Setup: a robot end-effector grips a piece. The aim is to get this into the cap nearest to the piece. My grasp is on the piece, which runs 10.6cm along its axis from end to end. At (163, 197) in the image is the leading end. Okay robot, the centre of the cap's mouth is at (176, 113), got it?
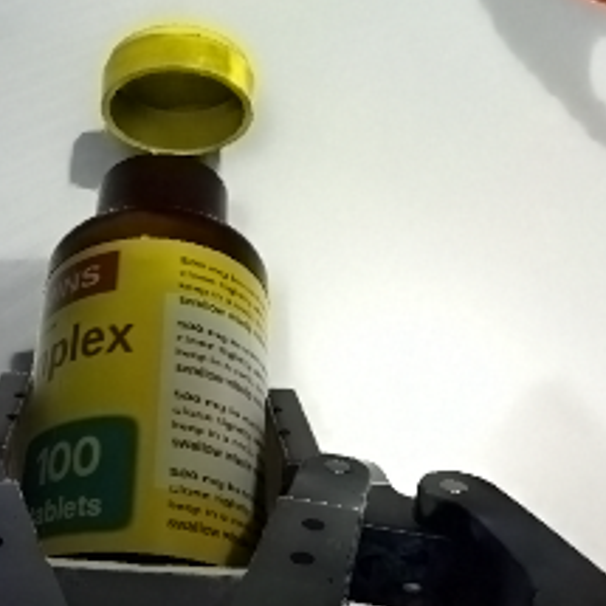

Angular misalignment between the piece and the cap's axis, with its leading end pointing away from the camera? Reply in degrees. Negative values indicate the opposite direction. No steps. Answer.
11
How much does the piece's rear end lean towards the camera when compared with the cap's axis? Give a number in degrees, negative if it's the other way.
11
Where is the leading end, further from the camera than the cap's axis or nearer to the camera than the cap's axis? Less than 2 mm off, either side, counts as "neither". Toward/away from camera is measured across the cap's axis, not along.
Nearer
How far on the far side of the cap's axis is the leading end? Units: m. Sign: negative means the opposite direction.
-0.005
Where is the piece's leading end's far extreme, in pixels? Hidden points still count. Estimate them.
(160, 238)
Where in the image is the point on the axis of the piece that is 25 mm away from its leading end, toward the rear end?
(157, 280)
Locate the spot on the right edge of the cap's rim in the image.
(245, 117)
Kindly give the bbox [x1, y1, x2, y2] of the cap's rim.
[109, 70, 244, 150]
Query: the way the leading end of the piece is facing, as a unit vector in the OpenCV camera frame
[0.06, -0.89, 0.46]
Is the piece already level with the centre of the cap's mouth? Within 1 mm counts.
No
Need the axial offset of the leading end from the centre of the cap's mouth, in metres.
0.029
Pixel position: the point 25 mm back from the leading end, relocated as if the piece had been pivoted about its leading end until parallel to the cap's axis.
(157, 291)
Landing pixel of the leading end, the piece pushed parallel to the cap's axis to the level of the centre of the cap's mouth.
(168, 102)
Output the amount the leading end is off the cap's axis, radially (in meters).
0.005
